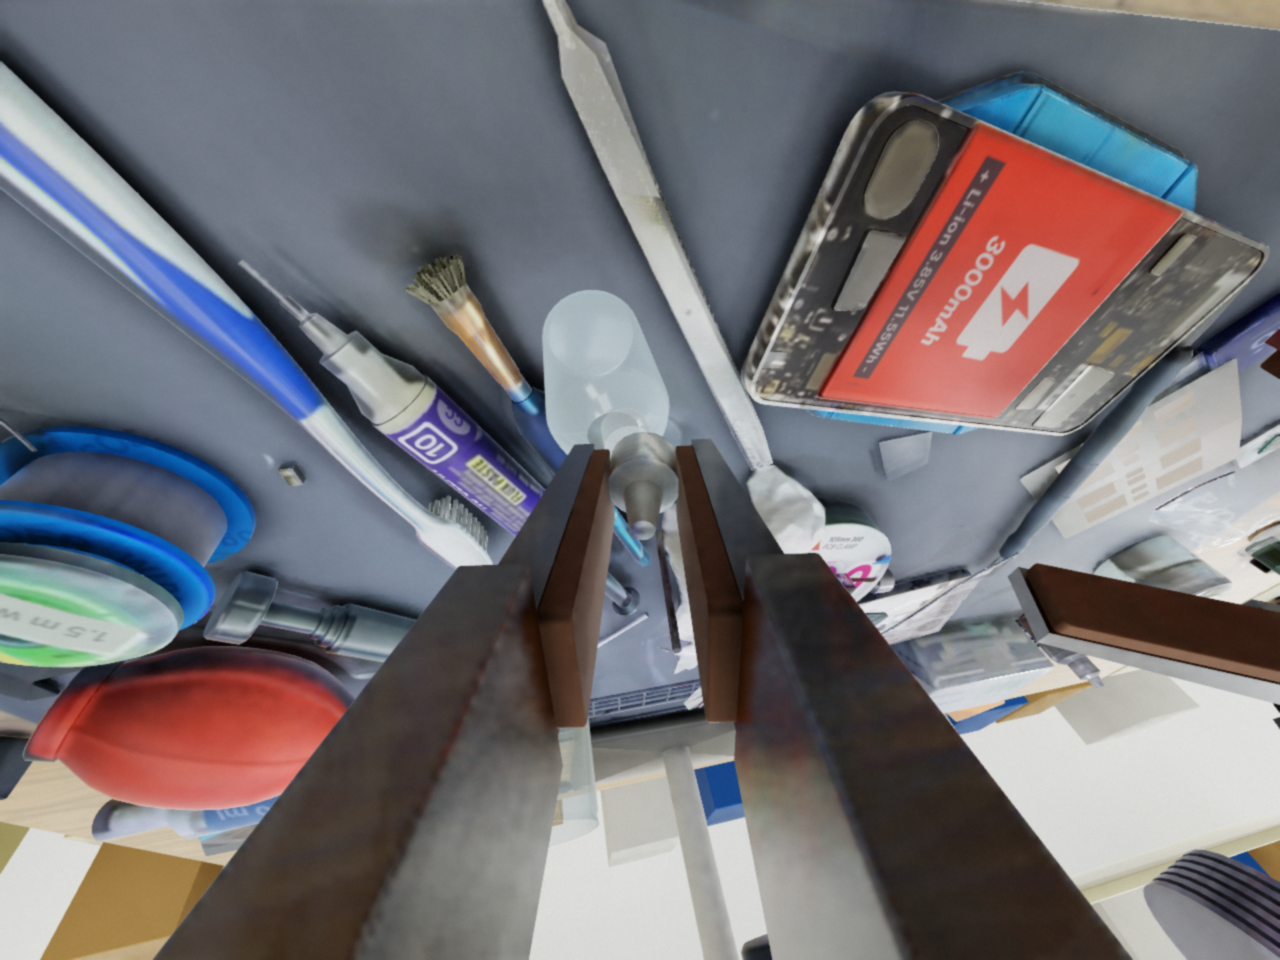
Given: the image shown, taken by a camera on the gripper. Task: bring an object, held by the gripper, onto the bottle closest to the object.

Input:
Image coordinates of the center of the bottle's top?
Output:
(628, 445)
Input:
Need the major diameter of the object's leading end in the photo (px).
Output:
66
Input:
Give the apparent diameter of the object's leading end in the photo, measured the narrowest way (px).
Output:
55
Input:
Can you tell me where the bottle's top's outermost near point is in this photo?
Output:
(622, 426)
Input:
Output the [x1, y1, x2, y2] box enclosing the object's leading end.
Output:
[610, 432, 677, 487]
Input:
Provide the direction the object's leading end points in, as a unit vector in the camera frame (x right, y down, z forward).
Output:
[0.02, -0.59, 0.81]
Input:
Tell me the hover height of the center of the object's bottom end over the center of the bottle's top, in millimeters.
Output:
5
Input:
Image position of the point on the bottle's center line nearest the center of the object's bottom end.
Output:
(632, 460)
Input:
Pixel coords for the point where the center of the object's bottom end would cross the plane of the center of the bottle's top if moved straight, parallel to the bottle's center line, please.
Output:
(639, 445)
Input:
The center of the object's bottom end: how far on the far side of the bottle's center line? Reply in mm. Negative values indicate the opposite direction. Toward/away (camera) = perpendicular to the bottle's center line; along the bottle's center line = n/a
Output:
+1
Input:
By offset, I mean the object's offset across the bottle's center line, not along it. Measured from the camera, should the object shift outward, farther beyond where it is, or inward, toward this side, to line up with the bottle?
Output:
Inward
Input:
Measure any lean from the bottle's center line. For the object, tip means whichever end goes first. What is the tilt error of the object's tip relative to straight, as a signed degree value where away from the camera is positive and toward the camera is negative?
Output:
+10°
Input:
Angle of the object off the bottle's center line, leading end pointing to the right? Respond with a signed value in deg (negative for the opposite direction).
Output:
+10
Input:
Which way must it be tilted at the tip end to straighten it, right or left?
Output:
left
